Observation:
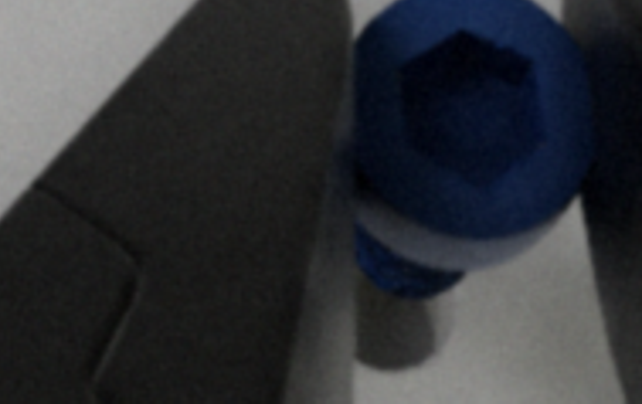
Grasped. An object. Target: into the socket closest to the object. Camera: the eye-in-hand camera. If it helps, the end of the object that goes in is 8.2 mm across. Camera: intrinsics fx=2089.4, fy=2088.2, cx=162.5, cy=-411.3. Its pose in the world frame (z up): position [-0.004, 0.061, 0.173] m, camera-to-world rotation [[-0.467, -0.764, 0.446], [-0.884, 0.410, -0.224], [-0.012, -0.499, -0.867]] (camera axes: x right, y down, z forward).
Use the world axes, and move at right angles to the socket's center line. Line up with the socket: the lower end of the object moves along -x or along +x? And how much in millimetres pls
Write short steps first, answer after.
Move right ≈ 0.0 mm, along [-0.47, -0.88, 0.00]
Move down in the image ≈ 0.7 mm, along [-0.88, 0.47, 0.00]
x: 0.0 × -0.47 + 0.7 × -0.88 = -0.6 mm
Answer: -x, 0.6 mm

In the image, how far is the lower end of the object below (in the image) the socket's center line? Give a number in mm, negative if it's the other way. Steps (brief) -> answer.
Bottom at (410, 228), socket at (388, 299)
Gap along the axis ≈ 17.2 mm
Pushed straight in, it lands at (387, 288)
Its miss has a component of 10.9 px up in the image
Scale that way ≈ 15.38 px/mm
Offset = 10.9 / 15.38 = 0.7 mm
Answer: -0.7

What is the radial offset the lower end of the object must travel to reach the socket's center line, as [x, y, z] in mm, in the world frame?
[-0.6, 0.3, 0.0]

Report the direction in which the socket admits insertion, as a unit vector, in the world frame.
[0.00, 0.00, -1.00]

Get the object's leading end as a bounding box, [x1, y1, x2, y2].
[342, 159, 479, 299]

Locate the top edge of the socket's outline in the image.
(385, 230)

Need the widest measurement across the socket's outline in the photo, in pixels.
140 px

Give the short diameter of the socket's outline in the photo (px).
131 px

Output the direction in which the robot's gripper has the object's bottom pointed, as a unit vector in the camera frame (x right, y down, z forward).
[0.00, 0.48, 0.87]

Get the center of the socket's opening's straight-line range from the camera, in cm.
14.9 cm

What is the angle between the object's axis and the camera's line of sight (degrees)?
14°

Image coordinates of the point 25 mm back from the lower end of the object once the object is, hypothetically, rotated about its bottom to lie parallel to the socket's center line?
(456, 111)
